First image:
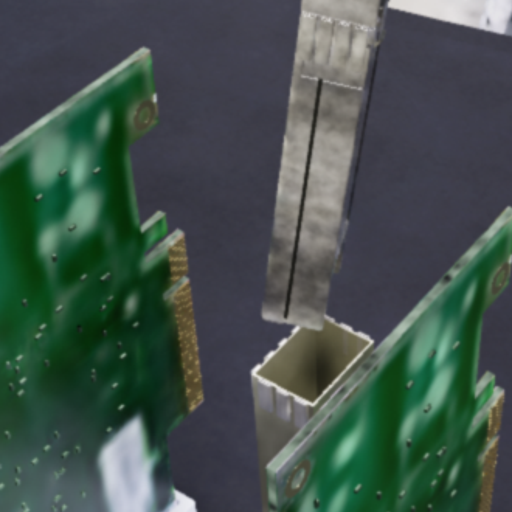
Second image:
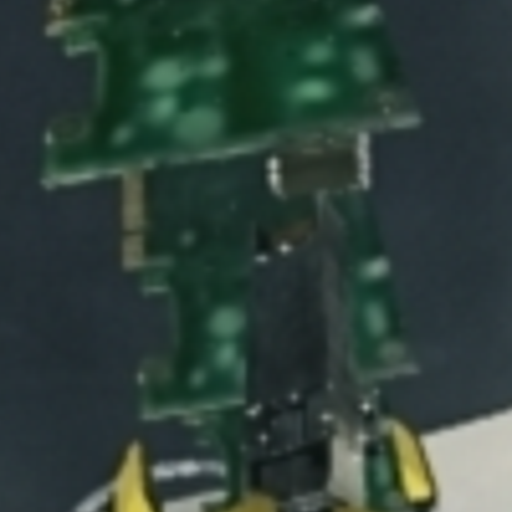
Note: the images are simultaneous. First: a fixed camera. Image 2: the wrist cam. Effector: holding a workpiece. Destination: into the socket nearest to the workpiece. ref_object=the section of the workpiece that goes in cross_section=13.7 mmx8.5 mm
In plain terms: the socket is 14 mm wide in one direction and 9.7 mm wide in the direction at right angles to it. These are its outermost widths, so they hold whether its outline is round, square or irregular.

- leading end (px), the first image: [300, 297]
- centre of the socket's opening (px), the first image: [313, 357]
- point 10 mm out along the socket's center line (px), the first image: [312, 306]
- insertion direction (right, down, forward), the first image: [-0.04, 0.70, 0.71]
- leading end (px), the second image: [297, 219]
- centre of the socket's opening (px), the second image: [318, 172]
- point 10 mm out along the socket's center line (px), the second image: [328, 215]
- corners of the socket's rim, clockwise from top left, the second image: [273, 157], [359, 143], [361, 185], [280, 199]
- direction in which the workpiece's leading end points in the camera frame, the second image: [-0.04, -0.64, 0.77]
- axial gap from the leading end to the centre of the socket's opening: 4.8 mm
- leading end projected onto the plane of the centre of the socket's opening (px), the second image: [293, 199]
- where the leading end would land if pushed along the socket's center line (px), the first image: [301, 321]
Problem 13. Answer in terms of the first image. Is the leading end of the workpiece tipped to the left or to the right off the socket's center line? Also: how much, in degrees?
left, 8 deg
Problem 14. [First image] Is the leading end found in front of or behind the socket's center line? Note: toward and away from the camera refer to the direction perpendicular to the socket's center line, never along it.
behind
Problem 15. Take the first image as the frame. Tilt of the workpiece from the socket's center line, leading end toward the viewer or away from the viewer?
toward
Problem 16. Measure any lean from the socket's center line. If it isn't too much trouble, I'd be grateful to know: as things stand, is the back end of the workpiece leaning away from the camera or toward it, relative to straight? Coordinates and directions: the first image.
Away
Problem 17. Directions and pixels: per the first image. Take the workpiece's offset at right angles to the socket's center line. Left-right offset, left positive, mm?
1.5 mm
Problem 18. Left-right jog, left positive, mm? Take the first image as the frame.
-1.5 mm
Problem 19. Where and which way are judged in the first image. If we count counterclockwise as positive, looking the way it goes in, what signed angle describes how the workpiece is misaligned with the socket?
24°
